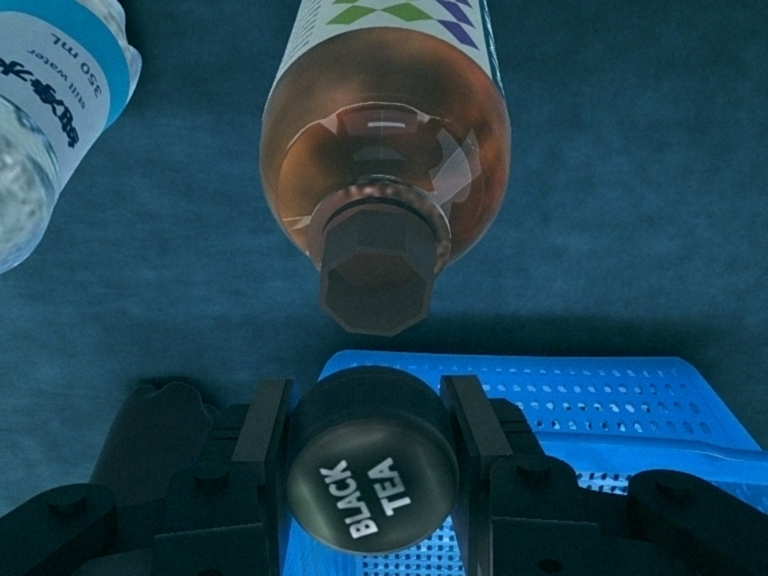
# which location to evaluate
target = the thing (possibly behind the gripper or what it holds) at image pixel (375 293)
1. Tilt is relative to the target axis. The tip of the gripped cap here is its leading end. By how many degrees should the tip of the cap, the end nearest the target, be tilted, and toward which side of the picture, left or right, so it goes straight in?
3° to the right

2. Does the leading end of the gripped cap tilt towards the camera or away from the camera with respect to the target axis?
away

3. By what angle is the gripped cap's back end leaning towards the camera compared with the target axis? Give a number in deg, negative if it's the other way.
16

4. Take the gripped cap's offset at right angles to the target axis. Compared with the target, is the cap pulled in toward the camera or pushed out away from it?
Pushed out

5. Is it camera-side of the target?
No.
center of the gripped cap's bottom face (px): [370, 435]
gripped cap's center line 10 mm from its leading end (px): [371, 468]
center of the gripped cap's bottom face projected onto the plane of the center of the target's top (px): [377, 327]
